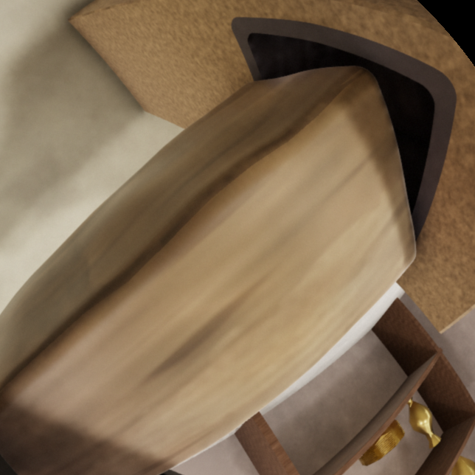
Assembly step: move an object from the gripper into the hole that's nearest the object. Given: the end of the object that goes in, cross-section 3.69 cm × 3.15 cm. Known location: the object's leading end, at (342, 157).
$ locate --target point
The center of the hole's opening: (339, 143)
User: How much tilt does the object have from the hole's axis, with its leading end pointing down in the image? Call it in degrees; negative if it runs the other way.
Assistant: 0
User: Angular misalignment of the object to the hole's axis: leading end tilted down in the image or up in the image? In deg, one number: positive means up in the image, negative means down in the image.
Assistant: 0
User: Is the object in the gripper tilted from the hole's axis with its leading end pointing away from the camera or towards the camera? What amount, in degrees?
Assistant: 0°
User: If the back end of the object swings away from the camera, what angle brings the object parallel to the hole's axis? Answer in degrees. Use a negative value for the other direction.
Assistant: 0
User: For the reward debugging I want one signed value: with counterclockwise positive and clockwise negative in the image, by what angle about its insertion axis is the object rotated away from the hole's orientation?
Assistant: 23°
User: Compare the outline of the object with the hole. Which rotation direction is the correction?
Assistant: Clockwise
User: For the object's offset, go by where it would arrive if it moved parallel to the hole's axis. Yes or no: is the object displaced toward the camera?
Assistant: No
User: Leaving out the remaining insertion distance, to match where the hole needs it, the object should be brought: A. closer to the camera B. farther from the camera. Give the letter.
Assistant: A
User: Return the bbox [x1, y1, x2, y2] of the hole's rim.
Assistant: [241, 28, 440, 255]
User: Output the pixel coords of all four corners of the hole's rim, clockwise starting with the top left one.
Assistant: (241, 28), (440, 92), (395, 255), (287, 170)
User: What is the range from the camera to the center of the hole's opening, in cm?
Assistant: 6.1 cm
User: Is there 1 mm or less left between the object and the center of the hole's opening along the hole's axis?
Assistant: yes
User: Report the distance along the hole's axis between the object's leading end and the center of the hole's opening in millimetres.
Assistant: 1 mm
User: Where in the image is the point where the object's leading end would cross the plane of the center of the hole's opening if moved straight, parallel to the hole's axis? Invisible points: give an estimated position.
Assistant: (343, 156)
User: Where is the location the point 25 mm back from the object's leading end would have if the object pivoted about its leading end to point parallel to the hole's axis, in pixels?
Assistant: (252, 240)
